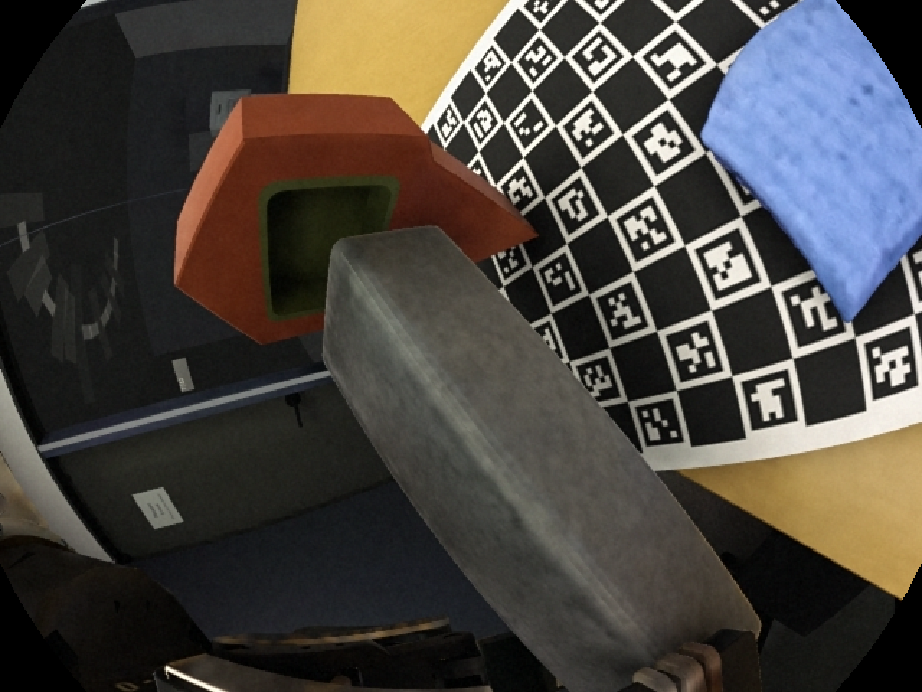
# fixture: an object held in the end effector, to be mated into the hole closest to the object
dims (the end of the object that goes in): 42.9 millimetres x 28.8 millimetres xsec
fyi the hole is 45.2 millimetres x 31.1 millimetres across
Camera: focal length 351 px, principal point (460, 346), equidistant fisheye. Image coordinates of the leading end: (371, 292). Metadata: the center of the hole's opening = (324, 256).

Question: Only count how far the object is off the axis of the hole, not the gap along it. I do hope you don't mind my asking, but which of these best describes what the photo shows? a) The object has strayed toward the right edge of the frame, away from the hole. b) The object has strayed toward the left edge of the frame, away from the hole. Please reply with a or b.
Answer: a

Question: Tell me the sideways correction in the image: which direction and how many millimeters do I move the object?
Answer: Left, 8 mm

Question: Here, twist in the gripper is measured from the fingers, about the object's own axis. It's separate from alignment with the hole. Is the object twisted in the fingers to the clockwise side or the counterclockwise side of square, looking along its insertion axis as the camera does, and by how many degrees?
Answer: the clockwise side, 17 degrees

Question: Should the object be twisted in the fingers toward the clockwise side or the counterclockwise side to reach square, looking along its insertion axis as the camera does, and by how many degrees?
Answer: the counterclockwise side, 17 degrees

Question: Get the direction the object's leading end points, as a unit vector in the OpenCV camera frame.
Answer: [-0.59, -0.74, 0.34]

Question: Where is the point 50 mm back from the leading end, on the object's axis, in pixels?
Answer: (491, 456)

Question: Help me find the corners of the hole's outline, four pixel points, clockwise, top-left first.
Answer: (266, 193), (395, 183), (364, 298), (273, 318)

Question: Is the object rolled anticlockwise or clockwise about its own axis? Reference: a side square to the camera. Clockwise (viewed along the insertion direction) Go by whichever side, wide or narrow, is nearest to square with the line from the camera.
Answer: clockwise

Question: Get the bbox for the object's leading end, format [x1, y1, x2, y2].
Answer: [320, 219, 436, 356]

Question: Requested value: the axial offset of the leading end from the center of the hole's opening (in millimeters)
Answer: 15 mm

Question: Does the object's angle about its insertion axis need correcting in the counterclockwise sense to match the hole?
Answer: Yes.

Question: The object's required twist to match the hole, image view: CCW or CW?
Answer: CCW

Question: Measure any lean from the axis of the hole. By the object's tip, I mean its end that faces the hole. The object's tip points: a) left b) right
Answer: a

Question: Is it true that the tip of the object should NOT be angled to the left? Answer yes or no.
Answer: yes

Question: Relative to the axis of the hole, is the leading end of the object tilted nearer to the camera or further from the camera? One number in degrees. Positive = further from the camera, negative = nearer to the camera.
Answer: 1

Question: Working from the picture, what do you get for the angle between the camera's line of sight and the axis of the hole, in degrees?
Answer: 47 degrees

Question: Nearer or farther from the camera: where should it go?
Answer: nearer

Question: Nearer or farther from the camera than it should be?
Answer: farther

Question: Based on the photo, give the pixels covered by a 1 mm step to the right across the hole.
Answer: 3.7

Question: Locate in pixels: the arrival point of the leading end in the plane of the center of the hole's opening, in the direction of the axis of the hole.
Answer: (353, 253)

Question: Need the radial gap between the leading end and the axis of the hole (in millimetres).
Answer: 9 mm
